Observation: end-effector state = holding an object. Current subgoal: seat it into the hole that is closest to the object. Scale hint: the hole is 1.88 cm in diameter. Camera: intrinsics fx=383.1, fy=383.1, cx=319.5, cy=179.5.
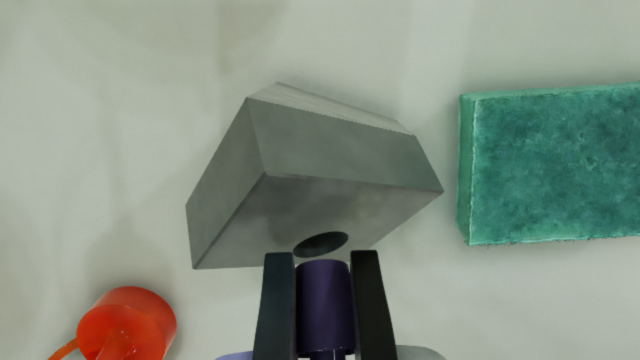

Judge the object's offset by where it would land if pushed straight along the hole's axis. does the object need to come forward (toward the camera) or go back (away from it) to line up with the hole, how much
back, 10 mm
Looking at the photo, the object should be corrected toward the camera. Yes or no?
No
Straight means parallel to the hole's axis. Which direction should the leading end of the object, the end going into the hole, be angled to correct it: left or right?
left
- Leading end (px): [321, 267]
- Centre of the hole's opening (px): [320, 245]
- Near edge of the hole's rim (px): [317, 234]
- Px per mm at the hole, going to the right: 3.1
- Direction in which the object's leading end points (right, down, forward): [-0.06, -0.86, 0.50]
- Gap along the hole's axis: 10 mm
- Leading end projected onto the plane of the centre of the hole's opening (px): [312, 235]
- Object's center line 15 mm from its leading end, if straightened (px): [336, 319]
